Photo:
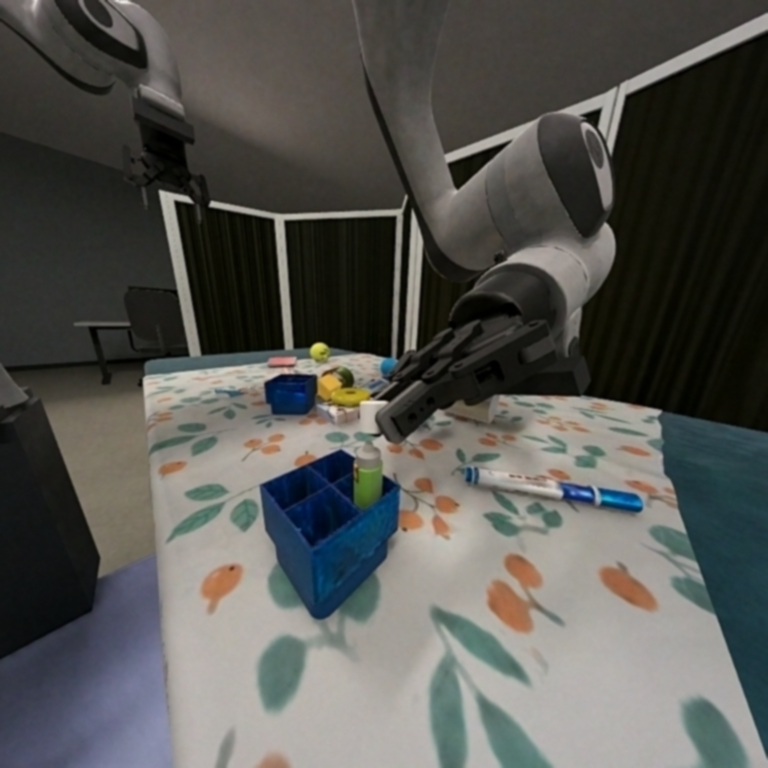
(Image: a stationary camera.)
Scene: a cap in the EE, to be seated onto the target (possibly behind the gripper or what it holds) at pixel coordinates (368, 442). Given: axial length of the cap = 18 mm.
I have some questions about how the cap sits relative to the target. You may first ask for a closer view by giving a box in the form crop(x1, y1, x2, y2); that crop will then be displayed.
crop(330, 370, 430, 470)
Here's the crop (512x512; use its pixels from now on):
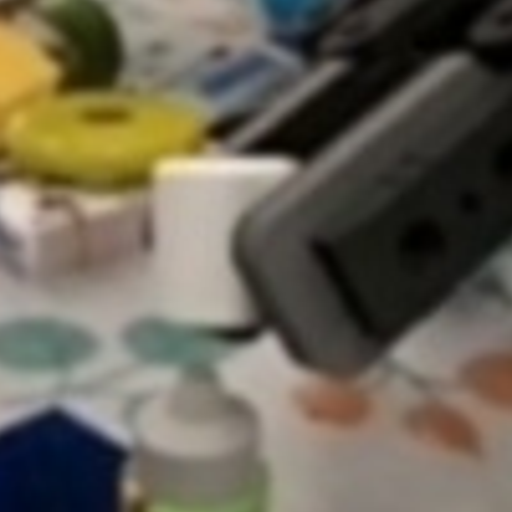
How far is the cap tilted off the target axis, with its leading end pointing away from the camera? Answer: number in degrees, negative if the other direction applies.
-17
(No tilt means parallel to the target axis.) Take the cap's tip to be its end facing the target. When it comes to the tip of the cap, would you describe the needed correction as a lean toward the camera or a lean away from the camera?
Away
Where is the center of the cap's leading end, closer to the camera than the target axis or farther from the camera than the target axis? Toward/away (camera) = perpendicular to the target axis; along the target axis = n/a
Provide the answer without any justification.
farther
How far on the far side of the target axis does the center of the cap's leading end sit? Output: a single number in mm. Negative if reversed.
5
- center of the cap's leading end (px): (226, 314)
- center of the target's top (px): (198, 372)
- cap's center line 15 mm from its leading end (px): (227, 189)
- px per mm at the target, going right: 8.5
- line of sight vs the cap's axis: 80°
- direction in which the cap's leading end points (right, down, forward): [-0.01, 1.00, -0.03]
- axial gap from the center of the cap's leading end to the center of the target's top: 5 mm
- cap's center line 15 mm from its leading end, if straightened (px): (229, 197)
